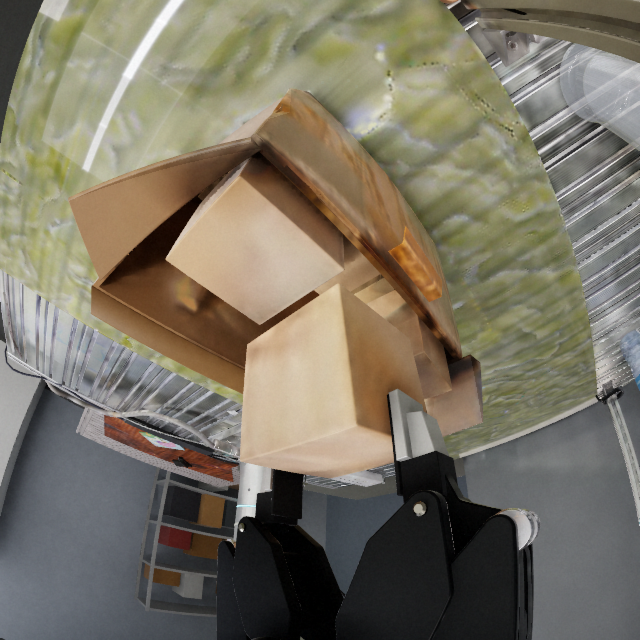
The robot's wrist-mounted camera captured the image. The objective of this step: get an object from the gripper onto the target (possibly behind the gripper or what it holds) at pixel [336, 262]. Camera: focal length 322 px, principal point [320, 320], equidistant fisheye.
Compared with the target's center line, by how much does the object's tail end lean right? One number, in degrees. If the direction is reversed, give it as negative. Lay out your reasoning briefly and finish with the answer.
Leading end at [329, 341]
50 mm back along its center line: [337, 443]
If it were straight, that would be at [327, 442]
The difference has a component of 10.4 px right
At about 2.55 px/mm, that's 10.4 / 2.55 = 4.1 mm
Its tail end leans asin(4.1 / 50) = 5° that way, so its leading end points left
Answer: 5

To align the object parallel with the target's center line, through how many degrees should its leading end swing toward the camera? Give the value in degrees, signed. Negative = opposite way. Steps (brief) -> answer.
If it were straight, the object would be seen about 52° from end-on
It's seen about 55° from end-on
Its tail end leans 55 - 52 = 3° away from the camera, so its leading end points toward the camera
Answer: -3

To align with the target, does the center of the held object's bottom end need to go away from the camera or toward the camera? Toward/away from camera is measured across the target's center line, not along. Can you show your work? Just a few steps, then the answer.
Leading end at [329, 341], target at [336, 262]
Gap along the axis ≈ 70.2 mm
Pushed straight on, it lands at [330, 252]
Its miss has a component of 9.3 px toward the camera
Scale that way ≈ 1.25 px/mm
Offset = 9.3 / 1.25 = 7.4 mm
Answer: Away

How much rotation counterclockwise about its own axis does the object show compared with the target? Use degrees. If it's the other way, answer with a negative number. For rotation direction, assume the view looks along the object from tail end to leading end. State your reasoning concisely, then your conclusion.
Across its leading end, its midline runs from [288, 364] to [379, 313]
Matched to the target, that would run from [287, 364] to [379, 313]
So it's rolled about 1° counterclockwise
Answer: 1
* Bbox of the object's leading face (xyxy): [246, 280, 409, 381]
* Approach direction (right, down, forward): [0.03, -0.75, 0.67]
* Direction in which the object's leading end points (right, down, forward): [-0.05, -0.77, 0.63]
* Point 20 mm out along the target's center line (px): [336, 282]
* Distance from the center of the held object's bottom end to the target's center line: 8.2 mm
